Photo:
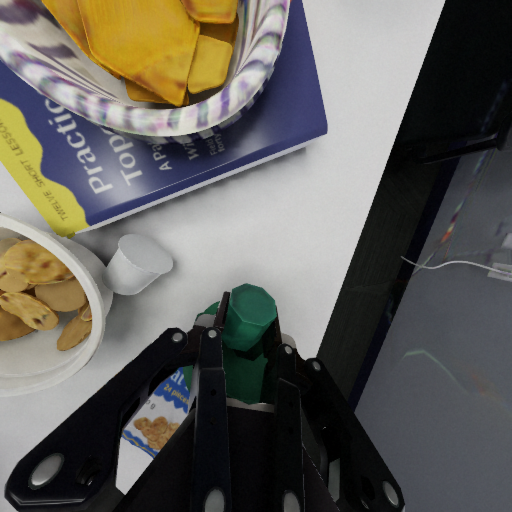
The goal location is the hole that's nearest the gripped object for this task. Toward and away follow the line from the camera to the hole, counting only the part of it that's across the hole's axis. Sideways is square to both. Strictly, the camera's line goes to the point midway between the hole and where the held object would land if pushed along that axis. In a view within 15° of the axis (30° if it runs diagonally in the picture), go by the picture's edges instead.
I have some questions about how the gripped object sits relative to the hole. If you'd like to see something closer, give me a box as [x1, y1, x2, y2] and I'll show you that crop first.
[160, 270, 280, 390]
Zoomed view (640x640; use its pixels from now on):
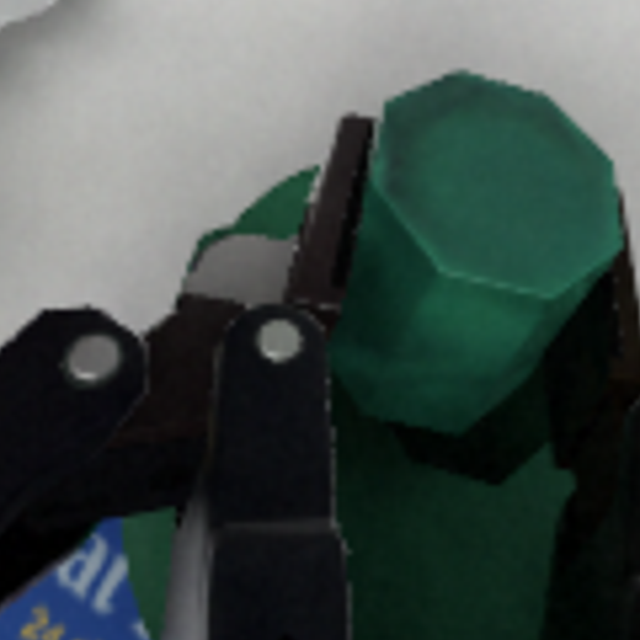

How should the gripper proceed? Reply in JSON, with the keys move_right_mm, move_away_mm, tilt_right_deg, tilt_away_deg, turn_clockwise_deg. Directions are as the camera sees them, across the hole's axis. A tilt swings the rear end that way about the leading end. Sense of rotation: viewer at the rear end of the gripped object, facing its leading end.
{"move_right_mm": 9.9, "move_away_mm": 6.6, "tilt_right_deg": 5, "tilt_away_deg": 8, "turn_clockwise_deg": 0}
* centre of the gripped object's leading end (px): [423, 314]
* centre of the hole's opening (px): [459, 363]
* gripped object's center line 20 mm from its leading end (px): [458, 245]
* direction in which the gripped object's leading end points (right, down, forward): [-0.34, 0.78, 0.53]
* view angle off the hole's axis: 41 degrees
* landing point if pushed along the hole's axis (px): [397, 348]
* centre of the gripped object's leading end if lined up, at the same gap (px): [485, 329]
